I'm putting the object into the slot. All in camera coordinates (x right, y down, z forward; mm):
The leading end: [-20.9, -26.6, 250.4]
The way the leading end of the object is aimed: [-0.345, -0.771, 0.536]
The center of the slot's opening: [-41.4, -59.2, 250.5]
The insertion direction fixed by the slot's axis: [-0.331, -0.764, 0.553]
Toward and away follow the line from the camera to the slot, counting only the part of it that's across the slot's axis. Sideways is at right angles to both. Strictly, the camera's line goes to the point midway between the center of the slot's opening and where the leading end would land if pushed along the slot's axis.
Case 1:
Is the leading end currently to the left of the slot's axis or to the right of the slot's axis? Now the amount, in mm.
7 mm right

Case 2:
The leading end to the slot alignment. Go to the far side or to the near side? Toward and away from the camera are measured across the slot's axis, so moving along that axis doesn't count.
Near side

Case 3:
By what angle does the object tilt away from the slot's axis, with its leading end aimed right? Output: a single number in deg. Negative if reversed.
-1

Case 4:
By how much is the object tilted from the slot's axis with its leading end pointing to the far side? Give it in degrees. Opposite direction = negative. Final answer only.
-1
